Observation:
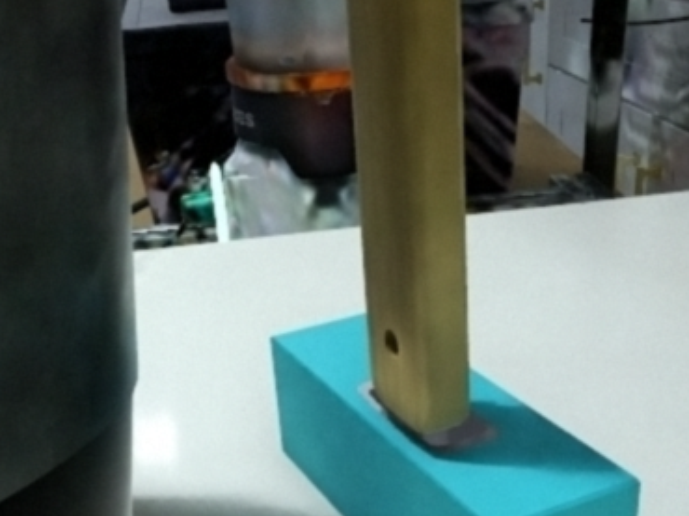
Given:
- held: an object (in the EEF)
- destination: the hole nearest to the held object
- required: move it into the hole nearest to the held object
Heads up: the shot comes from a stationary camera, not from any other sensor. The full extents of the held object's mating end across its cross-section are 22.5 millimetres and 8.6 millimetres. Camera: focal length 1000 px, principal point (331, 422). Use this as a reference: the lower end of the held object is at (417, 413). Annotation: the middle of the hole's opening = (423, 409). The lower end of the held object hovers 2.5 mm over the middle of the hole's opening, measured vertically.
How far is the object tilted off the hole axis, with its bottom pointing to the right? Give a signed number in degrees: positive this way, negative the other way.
+1

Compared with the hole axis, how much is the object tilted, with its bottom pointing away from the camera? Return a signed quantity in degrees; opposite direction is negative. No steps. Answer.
0

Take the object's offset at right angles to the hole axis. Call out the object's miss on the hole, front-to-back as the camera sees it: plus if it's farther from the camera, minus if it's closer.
-6.0 mm

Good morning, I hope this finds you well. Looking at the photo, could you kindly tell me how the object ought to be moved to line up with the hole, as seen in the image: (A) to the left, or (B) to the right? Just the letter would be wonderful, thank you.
B

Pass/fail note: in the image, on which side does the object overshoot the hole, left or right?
Left

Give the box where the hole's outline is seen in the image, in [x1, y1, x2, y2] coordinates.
[369, 378, 487, 445]

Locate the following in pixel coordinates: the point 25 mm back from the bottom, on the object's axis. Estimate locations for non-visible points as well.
(409, 275)

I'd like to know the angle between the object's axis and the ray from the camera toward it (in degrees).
62

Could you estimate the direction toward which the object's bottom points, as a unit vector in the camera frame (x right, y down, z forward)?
[0.09, 0.88, 0.47]

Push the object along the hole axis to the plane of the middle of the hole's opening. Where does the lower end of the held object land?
(417, 426)

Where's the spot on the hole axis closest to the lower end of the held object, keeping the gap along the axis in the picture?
(423, 397)

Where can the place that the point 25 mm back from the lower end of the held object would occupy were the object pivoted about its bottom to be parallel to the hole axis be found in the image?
(412, 275)
